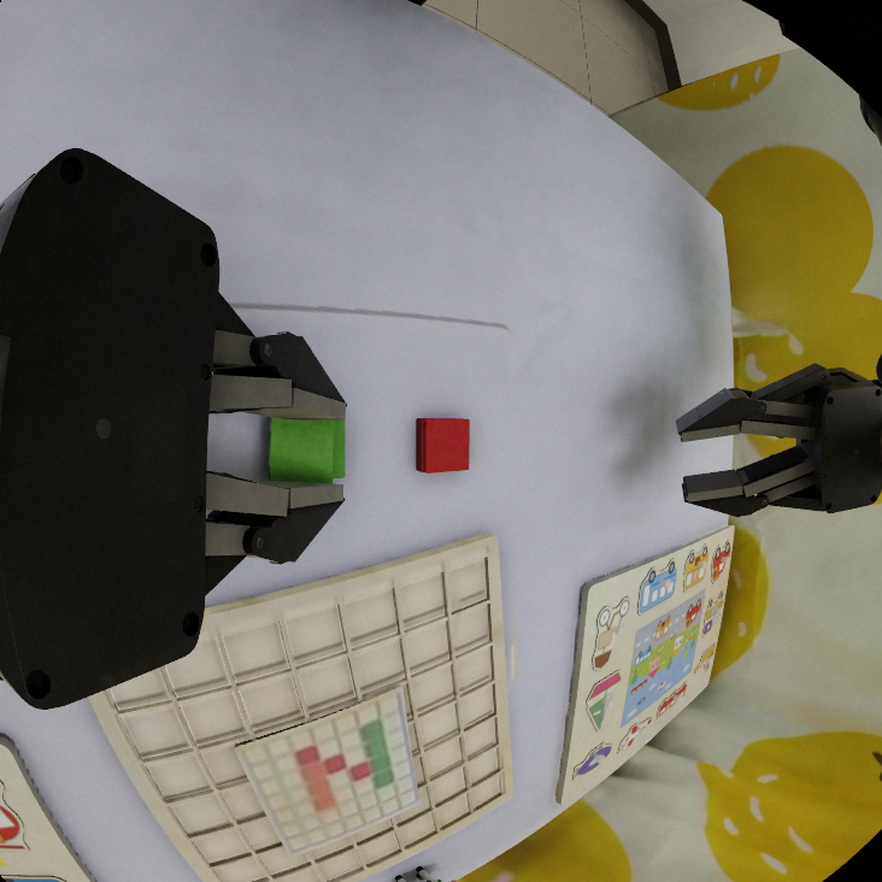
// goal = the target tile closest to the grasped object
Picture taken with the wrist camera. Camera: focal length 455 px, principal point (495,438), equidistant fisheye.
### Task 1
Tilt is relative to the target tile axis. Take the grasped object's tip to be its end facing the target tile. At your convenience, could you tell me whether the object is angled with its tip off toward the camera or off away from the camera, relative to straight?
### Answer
Away

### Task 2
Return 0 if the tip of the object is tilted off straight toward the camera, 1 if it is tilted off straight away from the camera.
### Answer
1

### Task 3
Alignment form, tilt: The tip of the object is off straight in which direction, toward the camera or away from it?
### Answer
The tip is off straight by 7.7° away from the camera.

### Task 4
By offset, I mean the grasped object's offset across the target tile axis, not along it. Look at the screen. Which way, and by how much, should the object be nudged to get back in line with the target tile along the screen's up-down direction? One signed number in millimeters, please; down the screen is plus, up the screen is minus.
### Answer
-2.4 mm

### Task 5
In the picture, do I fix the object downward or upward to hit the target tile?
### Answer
Fix it upward in the picture.

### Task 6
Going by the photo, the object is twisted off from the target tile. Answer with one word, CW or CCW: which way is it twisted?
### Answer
CW

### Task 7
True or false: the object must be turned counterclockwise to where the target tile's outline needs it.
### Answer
True

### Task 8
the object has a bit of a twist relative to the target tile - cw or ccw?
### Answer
cw

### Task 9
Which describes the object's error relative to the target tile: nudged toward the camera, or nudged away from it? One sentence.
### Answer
It's nudged toward the camera.

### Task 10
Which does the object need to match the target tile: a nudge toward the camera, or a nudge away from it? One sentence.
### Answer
It needs a nudge away from the camera.

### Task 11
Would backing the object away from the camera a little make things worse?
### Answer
No
